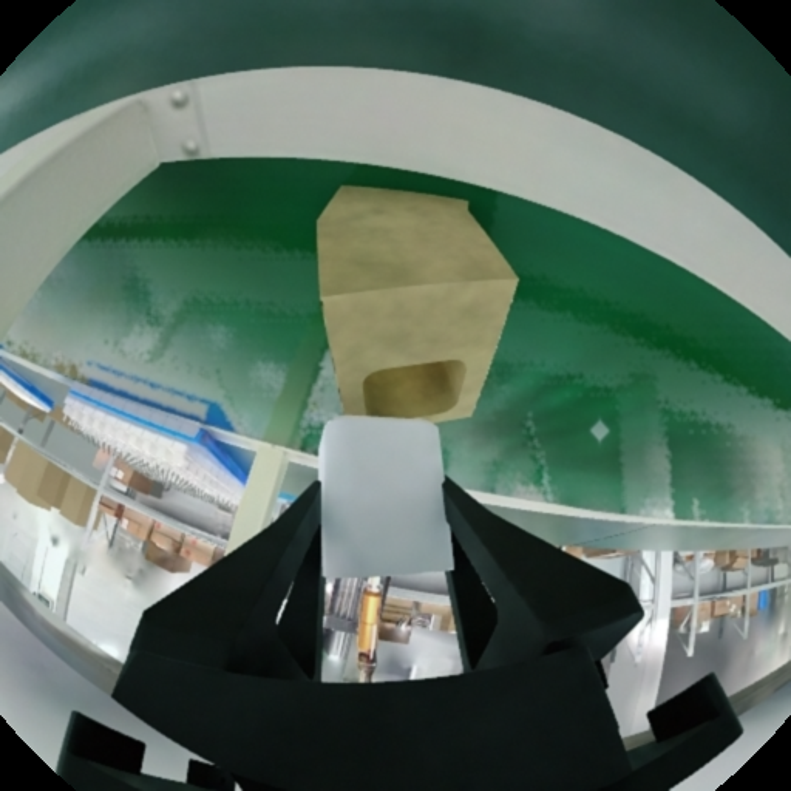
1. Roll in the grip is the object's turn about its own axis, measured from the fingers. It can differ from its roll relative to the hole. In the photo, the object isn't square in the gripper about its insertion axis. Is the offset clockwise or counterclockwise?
Clockwise
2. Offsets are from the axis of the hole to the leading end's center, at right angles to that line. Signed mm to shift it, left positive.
-17.3 mm
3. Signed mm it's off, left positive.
17.3 mm
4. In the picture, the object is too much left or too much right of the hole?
Too much left
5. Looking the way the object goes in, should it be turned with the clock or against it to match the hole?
Against it
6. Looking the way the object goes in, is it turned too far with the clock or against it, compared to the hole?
With it
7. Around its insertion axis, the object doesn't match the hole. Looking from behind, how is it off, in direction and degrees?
Clockwise by 15°
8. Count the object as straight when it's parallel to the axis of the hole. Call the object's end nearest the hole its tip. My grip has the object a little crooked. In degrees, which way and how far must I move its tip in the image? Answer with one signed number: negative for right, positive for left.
8°
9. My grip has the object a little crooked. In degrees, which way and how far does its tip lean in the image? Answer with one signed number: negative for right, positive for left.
-8°
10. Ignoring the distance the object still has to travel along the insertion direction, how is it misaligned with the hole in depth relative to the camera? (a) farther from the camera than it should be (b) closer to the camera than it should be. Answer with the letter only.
b
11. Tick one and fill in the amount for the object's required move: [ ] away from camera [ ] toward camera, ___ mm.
Away from camera, 4.9 mm
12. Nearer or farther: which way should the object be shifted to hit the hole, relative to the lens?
Farther
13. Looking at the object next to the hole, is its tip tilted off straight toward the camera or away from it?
Its tip is tilted off toward the camera.
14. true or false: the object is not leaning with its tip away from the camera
true
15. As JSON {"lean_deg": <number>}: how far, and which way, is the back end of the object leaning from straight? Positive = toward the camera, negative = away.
{"lean_deg": -5}
